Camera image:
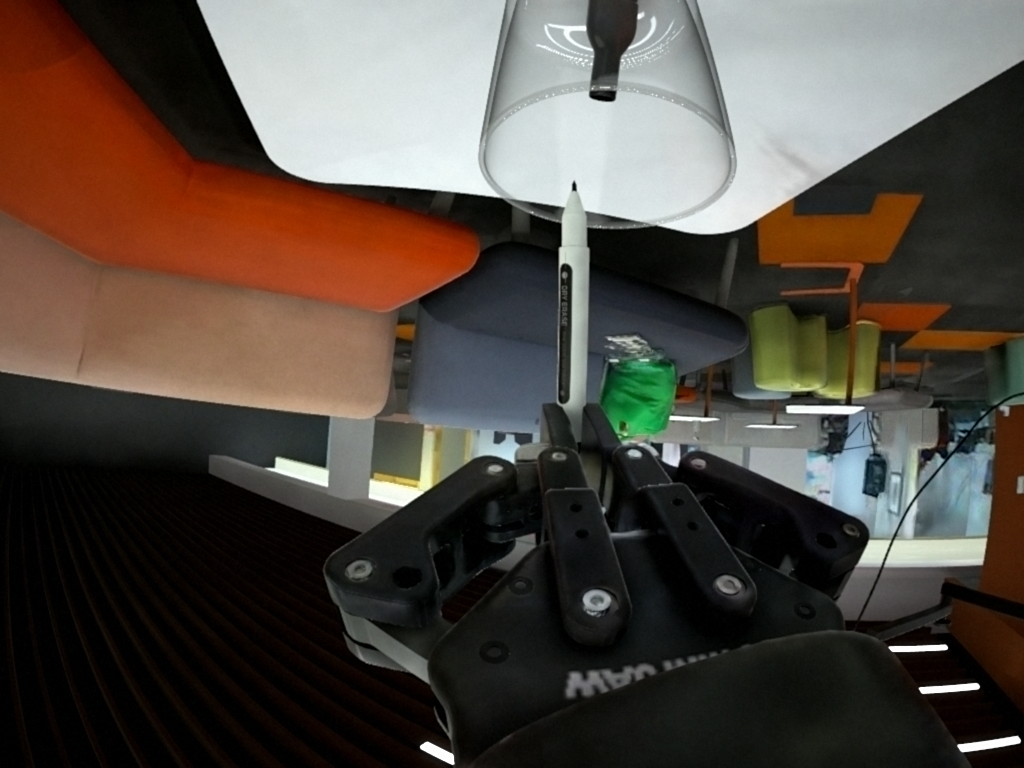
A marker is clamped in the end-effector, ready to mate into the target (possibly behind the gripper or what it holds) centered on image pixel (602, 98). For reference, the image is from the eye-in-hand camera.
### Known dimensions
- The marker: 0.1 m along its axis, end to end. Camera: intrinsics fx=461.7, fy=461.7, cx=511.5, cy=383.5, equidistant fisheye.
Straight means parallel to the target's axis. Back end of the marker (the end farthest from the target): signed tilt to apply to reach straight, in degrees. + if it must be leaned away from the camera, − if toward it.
12.6°
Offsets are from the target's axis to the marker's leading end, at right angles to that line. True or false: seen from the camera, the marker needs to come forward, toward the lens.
False
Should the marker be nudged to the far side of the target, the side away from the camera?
Yes
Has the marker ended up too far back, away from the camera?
No
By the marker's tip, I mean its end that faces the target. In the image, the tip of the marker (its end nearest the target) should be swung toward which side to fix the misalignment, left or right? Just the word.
right
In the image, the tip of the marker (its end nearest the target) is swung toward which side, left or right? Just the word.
left
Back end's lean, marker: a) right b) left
a
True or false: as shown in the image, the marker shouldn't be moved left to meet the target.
True
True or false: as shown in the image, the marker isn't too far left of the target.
False
